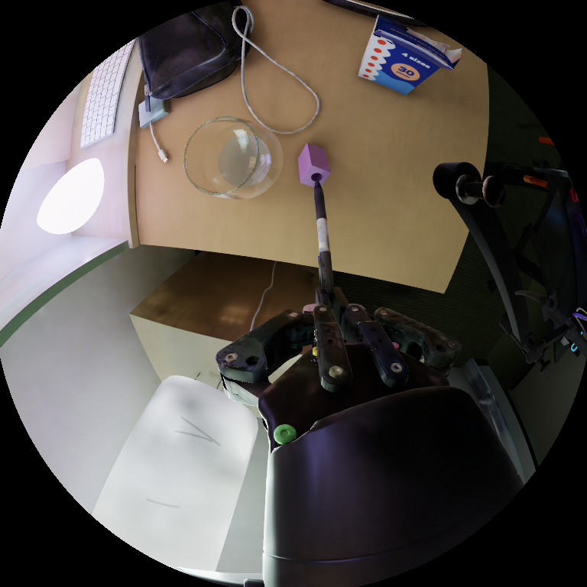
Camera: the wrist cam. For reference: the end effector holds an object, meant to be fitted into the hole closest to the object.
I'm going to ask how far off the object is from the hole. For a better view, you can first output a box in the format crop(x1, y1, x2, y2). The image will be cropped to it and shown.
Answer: crop(270, 130, 370, 230)
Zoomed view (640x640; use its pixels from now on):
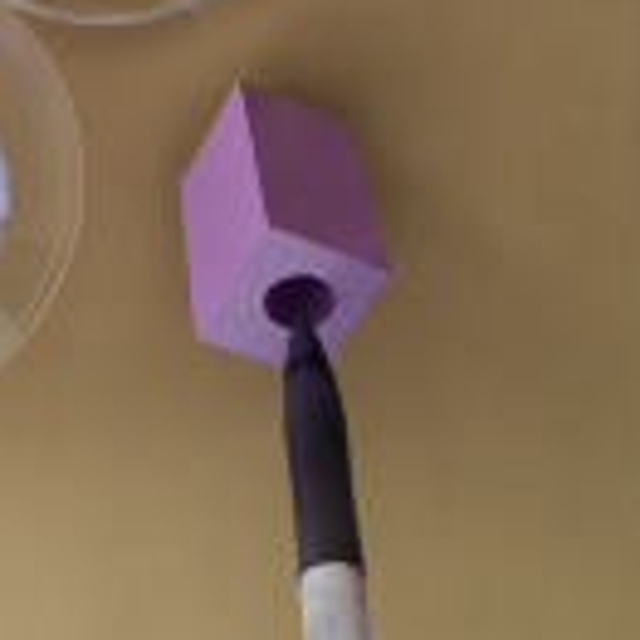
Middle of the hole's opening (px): x=299, y=302
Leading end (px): x=300, y=312
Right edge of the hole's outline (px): x=335, y=297
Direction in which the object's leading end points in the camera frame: [-0.04, -0.98, 0.17]
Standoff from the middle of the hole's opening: 0.22 cm
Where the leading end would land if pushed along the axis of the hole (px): x=298, y=304
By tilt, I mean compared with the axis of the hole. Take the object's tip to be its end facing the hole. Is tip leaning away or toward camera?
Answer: toward
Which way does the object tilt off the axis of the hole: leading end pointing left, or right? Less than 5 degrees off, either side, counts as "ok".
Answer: ok
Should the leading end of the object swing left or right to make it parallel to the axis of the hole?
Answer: Left
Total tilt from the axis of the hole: 11 degrees
